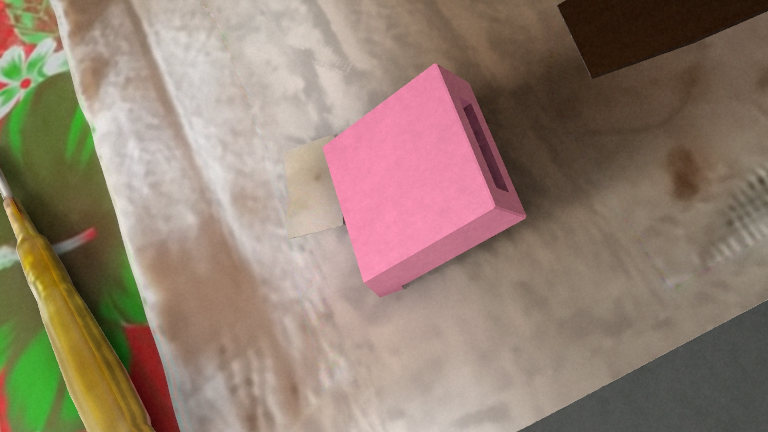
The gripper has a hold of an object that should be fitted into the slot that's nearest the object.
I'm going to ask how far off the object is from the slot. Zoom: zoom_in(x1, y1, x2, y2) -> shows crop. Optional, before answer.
zoom_in(280, 0, 680, 400)
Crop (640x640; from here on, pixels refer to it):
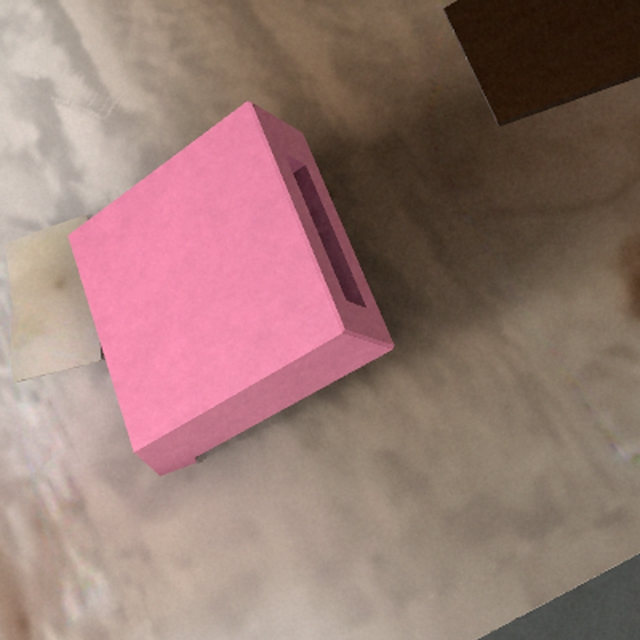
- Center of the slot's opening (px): (325, 229)
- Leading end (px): (470, 66)
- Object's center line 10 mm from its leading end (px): (544, 32)
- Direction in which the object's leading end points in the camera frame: [-0.89, 0.37, 0.25]
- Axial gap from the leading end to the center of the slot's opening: 33.3 mm
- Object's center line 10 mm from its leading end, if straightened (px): (539, 19)
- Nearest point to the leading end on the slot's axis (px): (513, 108)
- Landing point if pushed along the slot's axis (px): (271, 200)

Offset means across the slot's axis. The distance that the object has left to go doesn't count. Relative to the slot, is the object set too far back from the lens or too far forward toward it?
Too far forward toward the lens, 13.2 mm.

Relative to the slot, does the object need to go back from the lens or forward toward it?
Back from the lens, 13.2 mm.

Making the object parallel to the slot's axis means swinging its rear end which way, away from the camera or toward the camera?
Toward

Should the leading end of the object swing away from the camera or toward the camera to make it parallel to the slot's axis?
Away
